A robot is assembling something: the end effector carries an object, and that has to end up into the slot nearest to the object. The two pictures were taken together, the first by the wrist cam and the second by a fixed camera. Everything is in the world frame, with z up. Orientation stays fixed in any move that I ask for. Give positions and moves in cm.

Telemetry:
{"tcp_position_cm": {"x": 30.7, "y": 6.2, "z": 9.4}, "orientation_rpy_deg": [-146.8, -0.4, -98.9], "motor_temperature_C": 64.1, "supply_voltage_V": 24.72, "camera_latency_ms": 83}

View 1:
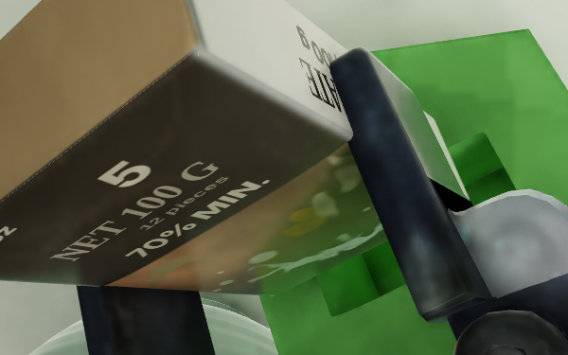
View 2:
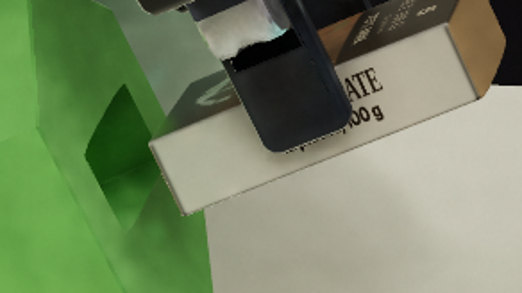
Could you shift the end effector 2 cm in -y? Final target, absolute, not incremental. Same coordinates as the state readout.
{"x": 30.7, "y": 4.2, "z": 9.4}

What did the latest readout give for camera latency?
83 ms
